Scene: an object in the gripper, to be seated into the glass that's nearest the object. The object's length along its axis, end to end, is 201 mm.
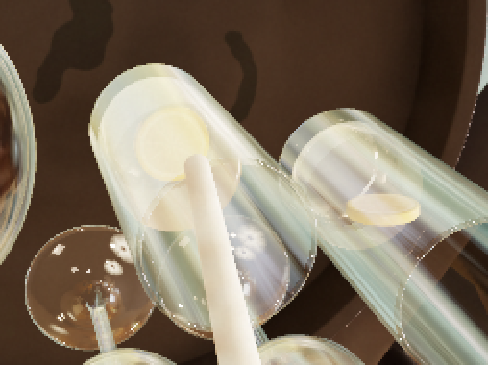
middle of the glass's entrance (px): [227, 248]
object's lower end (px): [196, 166]
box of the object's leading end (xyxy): [183, 154, 209, 178]
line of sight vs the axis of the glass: 24.2°
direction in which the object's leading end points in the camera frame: [0.05, -0.44, 0.90]
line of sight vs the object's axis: 16.1°
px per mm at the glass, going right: 3.0
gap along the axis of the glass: 3 mm
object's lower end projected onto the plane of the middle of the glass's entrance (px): [194, 163]
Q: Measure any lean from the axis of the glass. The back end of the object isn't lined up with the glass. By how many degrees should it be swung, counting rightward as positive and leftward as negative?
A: +8.3°
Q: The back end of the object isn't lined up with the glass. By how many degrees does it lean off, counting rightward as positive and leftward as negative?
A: -8.3°
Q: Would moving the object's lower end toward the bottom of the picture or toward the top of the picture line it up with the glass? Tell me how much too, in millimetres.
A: 28 mm down
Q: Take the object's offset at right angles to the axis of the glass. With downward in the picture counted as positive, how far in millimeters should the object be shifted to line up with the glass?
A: +28 mm
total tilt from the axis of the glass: 8.3°
